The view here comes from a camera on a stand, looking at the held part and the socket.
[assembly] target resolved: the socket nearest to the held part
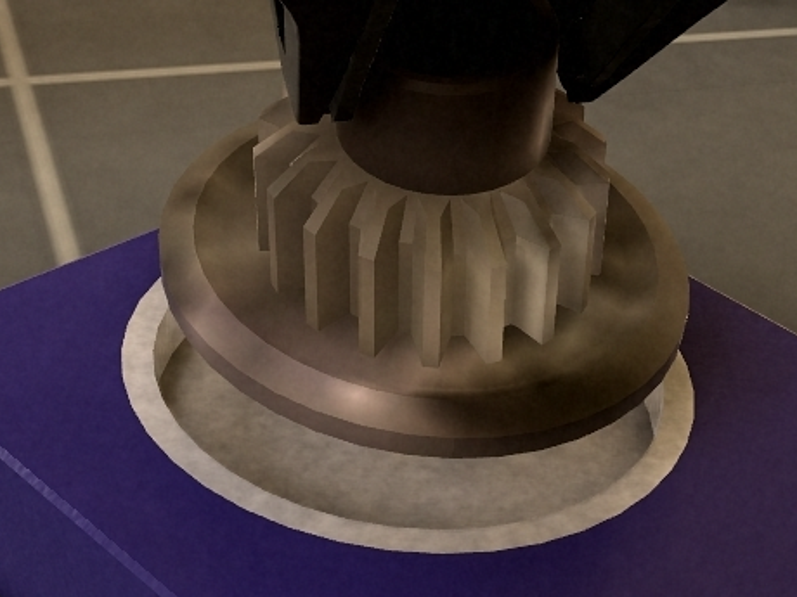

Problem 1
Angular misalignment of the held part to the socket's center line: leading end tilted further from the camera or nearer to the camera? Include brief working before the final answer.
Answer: Leading end at (425, 277)
30 mm back along its center line: (443, 114)
If it were straight, that would be at (439, 101)
The difference has a component of 11.4 px nearer to the camera
At about 3.21 px/mm, that's 11.4 / 3.21 = 3.6 mm
Its back end leans asin(3.6 / 30) = 7° that way, so its leading end points further from the camera
Answer: further
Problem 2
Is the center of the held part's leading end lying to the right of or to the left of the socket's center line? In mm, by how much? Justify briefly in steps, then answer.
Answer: Leading end at (425, 277), socket at (411, 357)
Gap along the axis ≈ 15.8 mm
Pushed straight in, it lands at (418, 359)
Its miss has a component of 7.2 px to the right
Scale that way ≈ 6.22 px/mm
Offset = 7.2 / 6.22 = 1.2 mm
Answer: right, 1.2 mm
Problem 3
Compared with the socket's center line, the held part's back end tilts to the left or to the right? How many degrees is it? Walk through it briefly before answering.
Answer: Leading end at (425, 277)
30 mm back along its center line: (443, 114)
If it were straight, that would be at (439, 101)
The difference has a component of 4.3 px to the right
At about 7.08 px/mm, that's 4.3 / 7.08 = 0.6 mm
Its back end leans asin(0.6 / 30) = 1° that way, so its leading end points to the left
Answer: right, 1 degree
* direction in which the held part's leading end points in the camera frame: [-0.13, 0.70, 0.70]
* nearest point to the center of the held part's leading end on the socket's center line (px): (418, 275)
